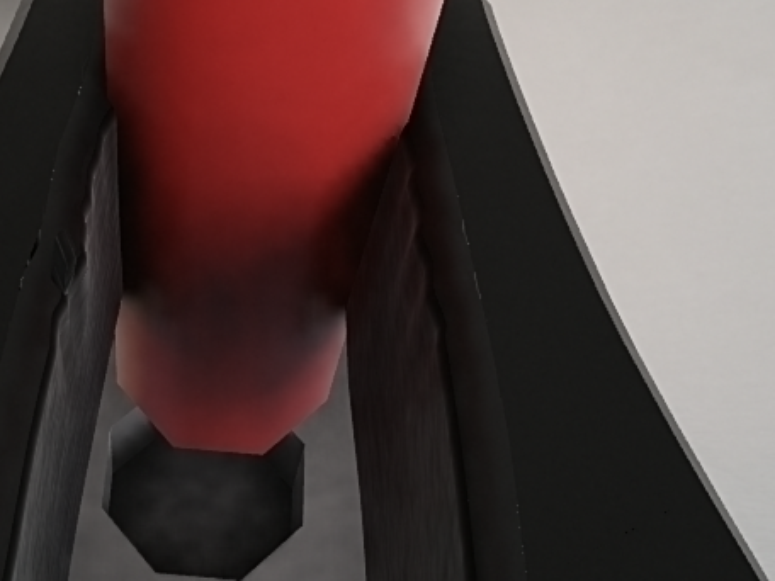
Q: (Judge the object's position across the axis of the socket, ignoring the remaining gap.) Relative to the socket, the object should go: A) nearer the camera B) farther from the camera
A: A

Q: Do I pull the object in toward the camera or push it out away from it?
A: Pull it in toward the camera, 3.0 mm.
